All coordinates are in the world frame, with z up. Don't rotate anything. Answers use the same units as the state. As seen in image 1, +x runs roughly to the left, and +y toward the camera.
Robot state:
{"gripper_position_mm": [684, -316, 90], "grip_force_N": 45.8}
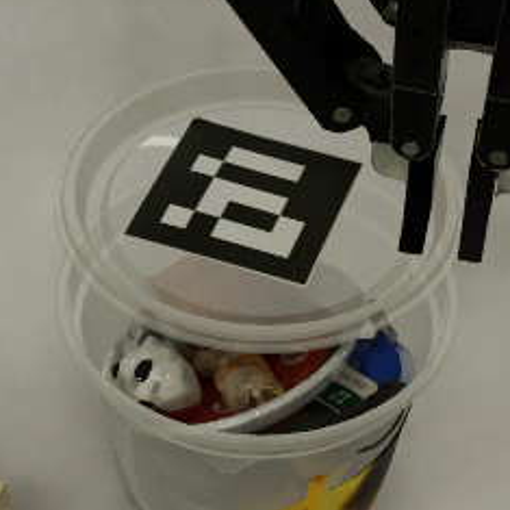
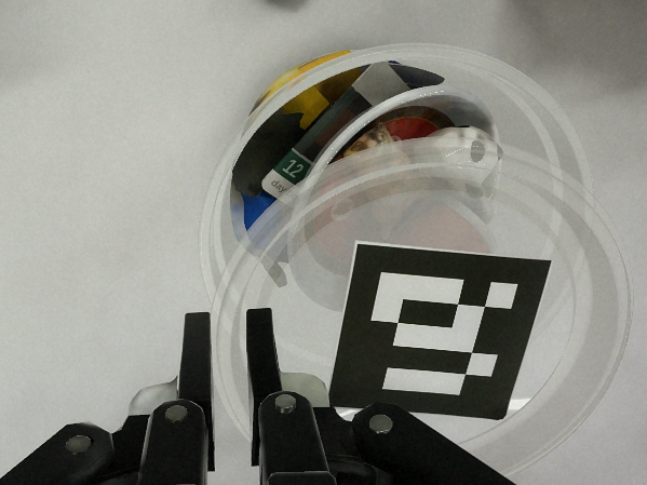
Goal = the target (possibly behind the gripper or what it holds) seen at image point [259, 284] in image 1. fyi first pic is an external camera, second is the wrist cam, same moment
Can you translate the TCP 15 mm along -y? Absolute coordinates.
[684, -331, 90]
